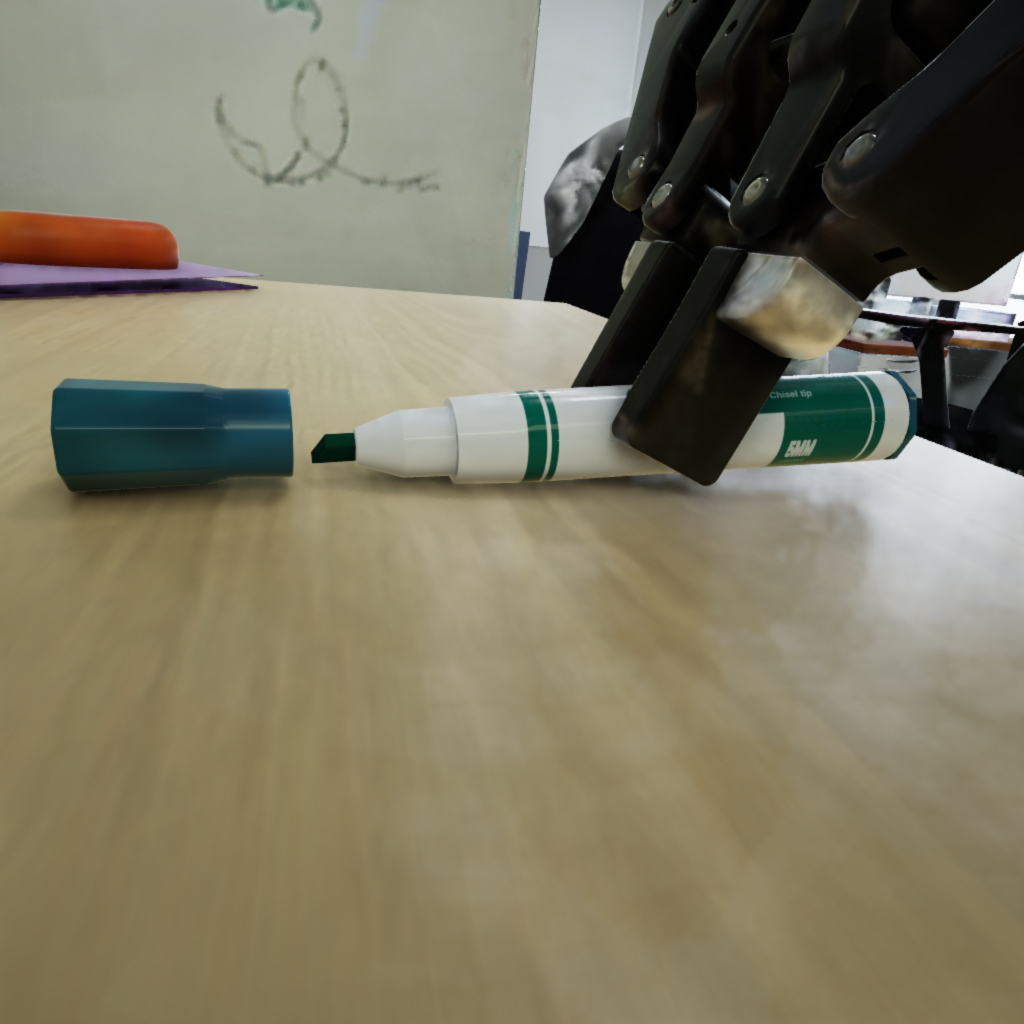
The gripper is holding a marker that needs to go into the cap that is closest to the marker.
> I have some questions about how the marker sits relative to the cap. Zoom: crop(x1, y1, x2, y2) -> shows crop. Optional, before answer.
crop(250, 340, 440, 530)
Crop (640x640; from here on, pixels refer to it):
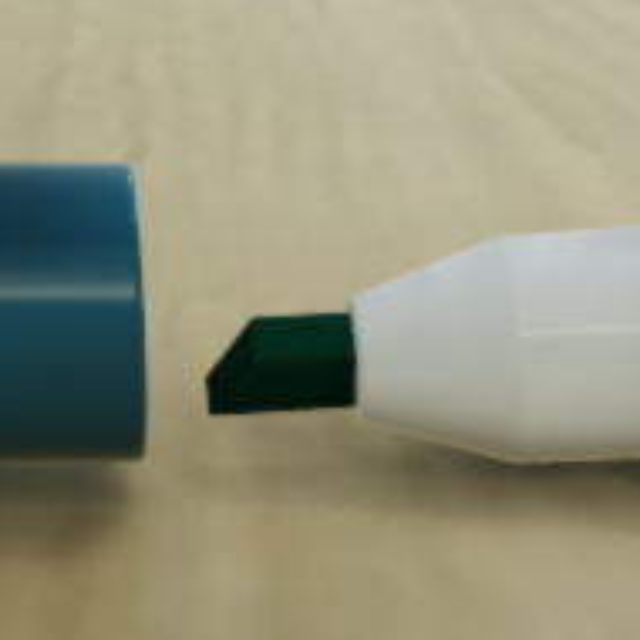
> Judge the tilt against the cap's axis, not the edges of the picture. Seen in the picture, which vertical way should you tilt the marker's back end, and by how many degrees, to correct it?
Down, 2°
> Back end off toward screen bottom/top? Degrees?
Toward screen top, 2°
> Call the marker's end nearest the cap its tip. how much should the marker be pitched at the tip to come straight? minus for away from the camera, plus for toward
+3°
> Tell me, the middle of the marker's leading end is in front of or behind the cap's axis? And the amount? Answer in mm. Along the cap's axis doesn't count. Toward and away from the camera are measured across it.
Hard to tell from this view: probably between 3.0 mm in front and 13.0 mm behind. A closer look or another angle would help.
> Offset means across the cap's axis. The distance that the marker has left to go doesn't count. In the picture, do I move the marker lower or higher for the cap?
Move it higher in the picture.
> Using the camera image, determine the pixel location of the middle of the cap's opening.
(138, 313)
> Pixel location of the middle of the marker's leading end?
(205, 379)
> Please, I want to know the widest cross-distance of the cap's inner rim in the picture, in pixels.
263 px
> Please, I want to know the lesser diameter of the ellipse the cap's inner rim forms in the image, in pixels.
11 px
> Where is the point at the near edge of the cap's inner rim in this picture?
(143, 311)
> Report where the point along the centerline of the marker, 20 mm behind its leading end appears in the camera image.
(588, 356)
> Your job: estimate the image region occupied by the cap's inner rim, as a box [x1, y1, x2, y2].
[130, 181, 146, 444]
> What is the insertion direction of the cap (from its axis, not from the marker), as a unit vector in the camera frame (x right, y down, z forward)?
[-0.94, 0.05, -0.32]
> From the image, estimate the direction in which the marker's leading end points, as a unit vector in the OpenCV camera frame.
[-0.96, 0.08, -0.26]
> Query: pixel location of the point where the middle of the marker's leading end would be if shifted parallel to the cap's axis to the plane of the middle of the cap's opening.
(137, 380)
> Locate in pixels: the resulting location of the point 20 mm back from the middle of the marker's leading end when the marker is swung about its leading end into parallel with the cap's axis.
(585, 371)
